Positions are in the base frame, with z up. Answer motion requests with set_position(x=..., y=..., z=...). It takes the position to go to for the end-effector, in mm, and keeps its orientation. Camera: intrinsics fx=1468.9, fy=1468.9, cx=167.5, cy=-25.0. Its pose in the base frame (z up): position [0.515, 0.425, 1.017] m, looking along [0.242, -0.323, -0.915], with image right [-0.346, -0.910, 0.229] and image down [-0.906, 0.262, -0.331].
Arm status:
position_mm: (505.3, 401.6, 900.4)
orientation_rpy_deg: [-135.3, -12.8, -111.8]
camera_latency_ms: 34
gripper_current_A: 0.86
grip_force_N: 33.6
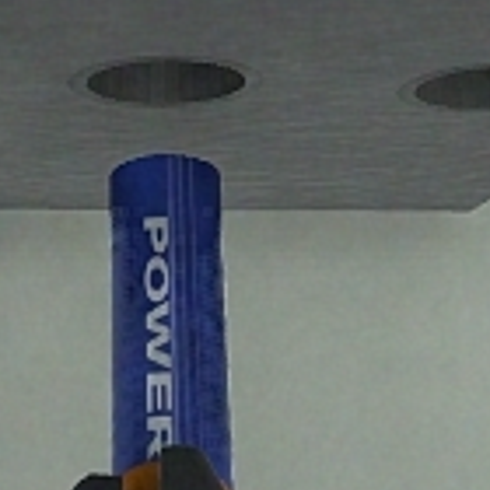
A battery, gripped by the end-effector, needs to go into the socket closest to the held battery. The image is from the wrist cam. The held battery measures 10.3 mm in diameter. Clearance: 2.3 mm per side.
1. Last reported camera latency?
34 ms
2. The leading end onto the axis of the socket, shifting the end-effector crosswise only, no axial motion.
set_position(x=505.5, y=402.1, z=903.9)
